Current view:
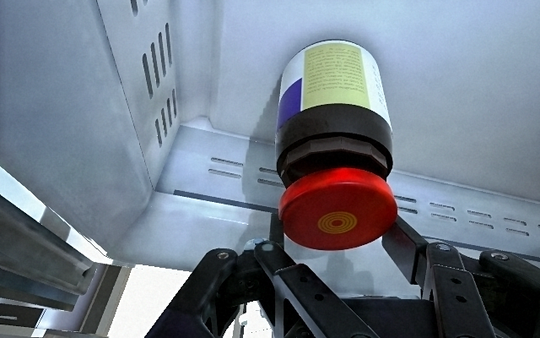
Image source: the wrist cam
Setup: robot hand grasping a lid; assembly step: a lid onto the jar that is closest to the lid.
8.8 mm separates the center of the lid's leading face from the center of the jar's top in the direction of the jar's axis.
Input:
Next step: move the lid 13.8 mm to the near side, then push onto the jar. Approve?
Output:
No. Tilt the lid's rear end 7° left and 11° to the far side, pivoting on its leading end. Then make that move, and guide it straight on.

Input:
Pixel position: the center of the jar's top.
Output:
[332, 181]

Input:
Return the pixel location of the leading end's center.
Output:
[334, 207]

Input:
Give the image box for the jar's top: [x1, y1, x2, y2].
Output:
[281, 149, 387, 204]

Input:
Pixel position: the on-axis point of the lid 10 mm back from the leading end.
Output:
[336, 221]

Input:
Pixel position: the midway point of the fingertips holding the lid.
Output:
[330, 224]

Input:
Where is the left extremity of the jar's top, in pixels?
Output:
[281, 182]

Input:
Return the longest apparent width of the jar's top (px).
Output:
106 px

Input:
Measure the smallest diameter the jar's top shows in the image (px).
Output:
55 px

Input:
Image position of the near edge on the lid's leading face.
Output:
[331, 167]

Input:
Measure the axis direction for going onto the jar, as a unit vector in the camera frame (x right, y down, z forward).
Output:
[0.10, -0.83, 0.56]

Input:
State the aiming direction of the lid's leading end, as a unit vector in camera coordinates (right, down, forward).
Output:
[0.02, -0.70, 0.72]

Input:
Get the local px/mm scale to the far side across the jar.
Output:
0.9

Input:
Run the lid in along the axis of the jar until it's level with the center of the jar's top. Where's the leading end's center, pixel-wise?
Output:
[333, 193]
